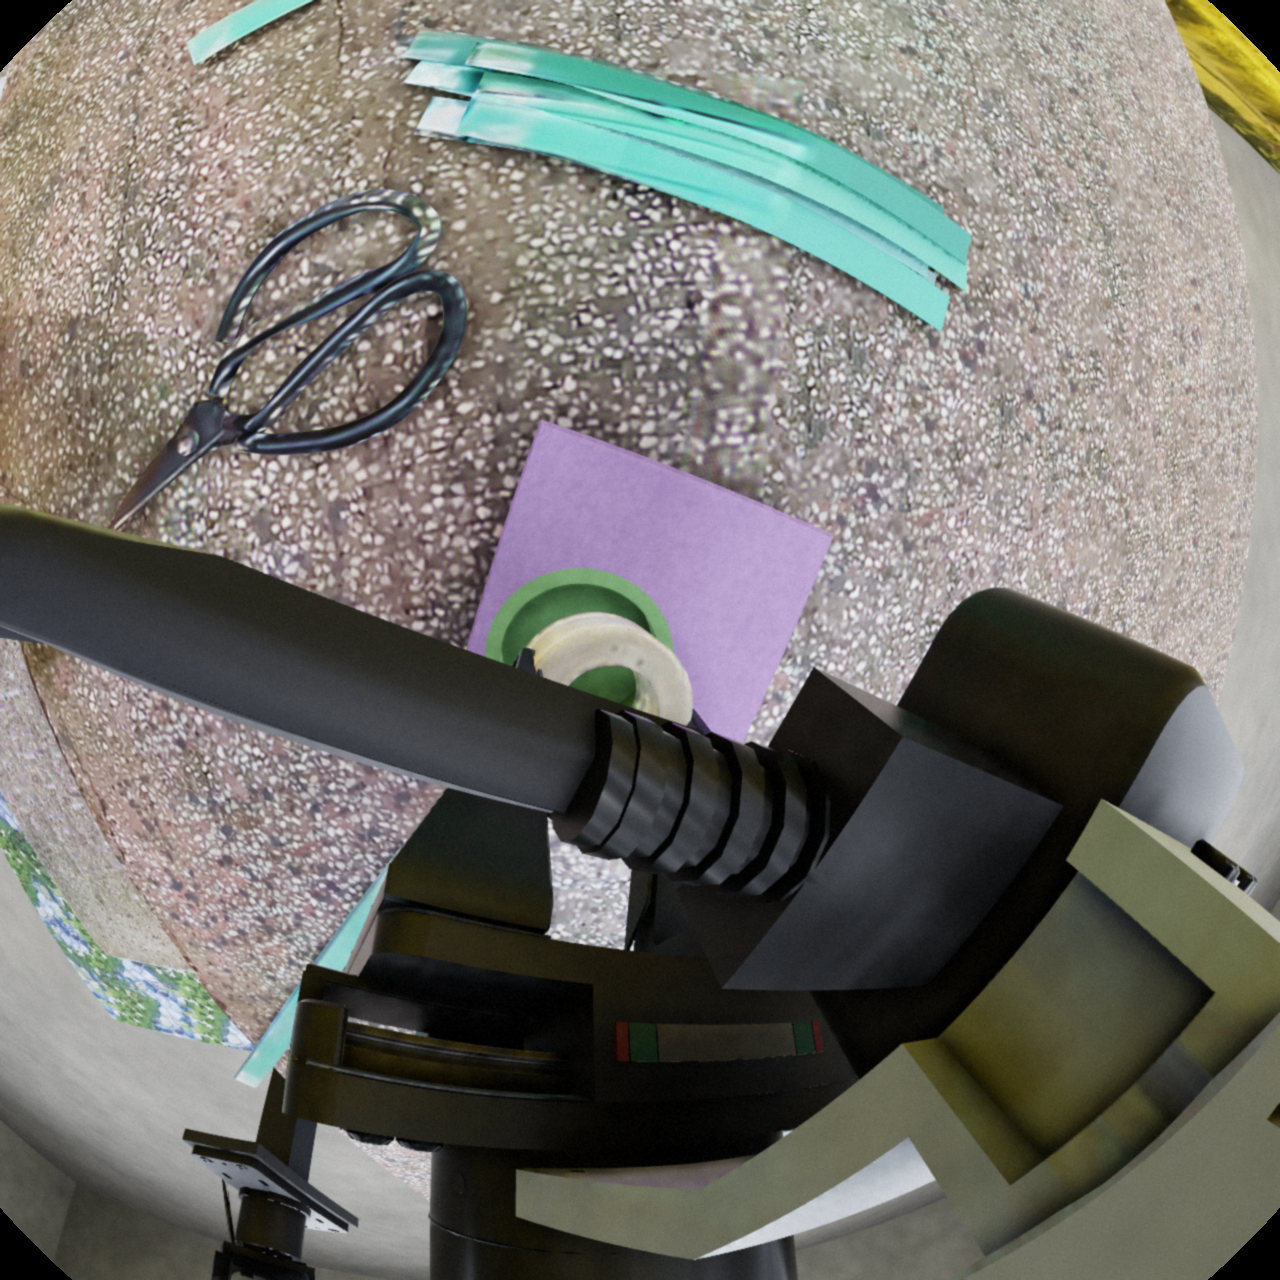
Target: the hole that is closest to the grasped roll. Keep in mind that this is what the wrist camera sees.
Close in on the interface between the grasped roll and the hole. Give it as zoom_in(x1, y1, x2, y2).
zoom_in(420, 510, 710, 800)
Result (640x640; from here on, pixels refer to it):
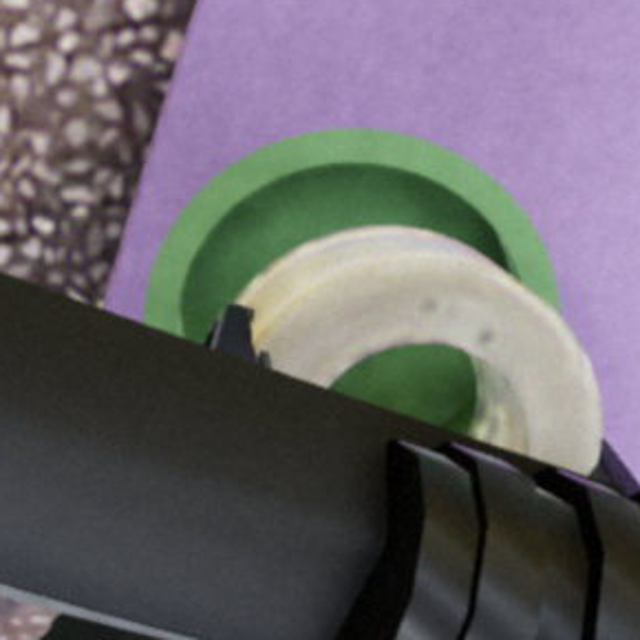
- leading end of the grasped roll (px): (378, 398)
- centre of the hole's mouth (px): (354, 334)
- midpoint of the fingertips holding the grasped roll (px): (396, 414)
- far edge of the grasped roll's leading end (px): (418, 551)
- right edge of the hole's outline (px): (526, 291)
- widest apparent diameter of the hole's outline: 350 px
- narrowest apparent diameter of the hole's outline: 326 px
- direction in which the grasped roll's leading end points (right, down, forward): [-0.30, -0.25, 0.92]
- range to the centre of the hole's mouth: 16.4 cm
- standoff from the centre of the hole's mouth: 1.38 cm
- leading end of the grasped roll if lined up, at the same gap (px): (364, 376)
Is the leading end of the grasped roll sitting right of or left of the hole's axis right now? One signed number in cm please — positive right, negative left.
0.10
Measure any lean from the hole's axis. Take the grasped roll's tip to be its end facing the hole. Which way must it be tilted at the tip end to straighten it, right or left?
right
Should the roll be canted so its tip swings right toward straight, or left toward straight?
Right
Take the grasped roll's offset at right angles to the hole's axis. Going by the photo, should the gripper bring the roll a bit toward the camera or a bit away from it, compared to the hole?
A bit toward the camera, 3.2 mm.
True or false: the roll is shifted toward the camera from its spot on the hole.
False
